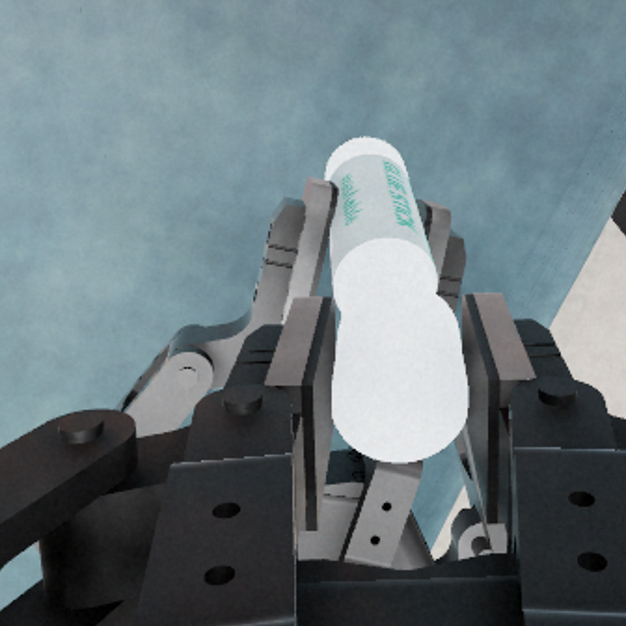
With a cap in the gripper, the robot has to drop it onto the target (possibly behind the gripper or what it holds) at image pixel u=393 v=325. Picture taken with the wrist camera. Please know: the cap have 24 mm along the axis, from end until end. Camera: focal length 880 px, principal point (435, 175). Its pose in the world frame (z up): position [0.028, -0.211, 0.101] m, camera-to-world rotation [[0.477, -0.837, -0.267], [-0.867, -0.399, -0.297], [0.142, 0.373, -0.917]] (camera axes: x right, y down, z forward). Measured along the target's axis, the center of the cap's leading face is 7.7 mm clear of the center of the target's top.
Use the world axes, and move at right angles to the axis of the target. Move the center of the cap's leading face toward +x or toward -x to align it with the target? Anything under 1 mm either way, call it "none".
-x
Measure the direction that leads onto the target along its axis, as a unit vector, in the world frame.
[0.00, 0.00, -1.00]
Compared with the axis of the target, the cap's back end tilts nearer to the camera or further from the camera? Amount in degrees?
6° nearer
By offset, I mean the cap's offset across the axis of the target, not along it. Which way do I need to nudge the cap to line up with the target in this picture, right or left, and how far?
Left, 1 mm
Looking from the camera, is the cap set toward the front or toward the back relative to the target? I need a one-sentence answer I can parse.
It is set toward the front.
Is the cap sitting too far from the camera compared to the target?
No
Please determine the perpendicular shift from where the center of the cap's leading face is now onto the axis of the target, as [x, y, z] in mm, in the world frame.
[-1.8, -0.5, 0.0]
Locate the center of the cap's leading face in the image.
(398, 338)
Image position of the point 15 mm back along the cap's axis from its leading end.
(399, 377)
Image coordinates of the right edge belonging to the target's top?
(442, 315)
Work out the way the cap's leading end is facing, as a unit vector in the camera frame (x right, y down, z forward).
[-0.05, -0.28, 0.96]
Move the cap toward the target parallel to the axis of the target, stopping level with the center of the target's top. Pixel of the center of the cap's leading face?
(394, 317)
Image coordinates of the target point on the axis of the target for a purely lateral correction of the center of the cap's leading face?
(396, 346)
